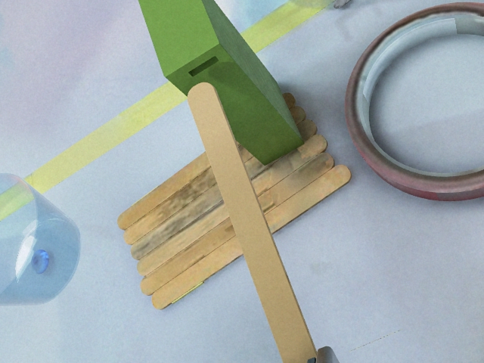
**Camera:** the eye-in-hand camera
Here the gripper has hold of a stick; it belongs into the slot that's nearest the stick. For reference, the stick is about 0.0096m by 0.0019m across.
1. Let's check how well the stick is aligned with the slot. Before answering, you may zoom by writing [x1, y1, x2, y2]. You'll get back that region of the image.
[100, 0, 340, 240]
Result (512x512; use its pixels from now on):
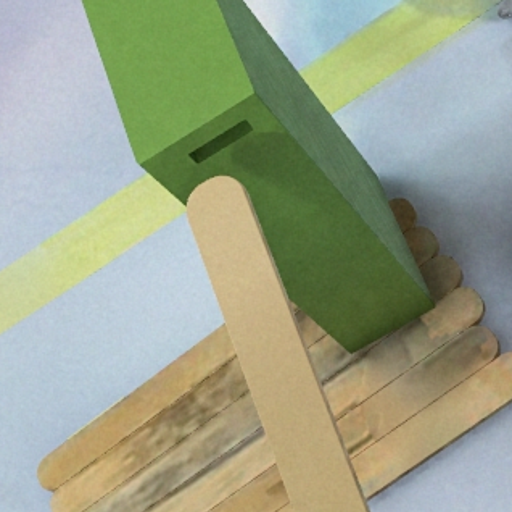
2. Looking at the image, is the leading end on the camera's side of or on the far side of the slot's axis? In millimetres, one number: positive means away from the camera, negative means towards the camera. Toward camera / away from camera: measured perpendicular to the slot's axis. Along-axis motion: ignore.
-8.9
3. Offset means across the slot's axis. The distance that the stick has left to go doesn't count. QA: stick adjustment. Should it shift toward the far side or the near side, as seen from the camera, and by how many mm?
Far side, 8.9 mm
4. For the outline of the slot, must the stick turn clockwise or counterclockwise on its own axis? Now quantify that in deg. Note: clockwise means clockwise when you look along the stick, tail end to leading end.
1 deg counterclockwise
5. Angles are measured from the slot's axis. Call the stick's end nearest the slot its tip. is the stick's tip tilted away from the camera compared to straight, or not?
no
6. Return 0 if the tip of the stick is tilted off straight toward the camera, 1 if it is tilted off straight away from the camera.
0
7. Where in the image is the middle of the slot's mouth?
(221, 142)
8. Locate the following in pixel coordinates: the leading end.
(208, 182)
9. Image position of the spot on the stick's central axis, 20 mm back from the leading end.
(253, 302)
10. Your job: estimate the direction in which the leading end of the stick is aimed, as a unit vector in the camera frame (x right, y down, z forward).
[-0.34, -0.90, 0.28]
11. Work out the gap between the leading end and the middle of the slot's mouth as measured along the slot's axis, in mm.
13.6
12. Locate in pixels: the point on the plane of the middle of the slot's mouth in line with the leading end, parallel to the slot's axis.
(183, 115)
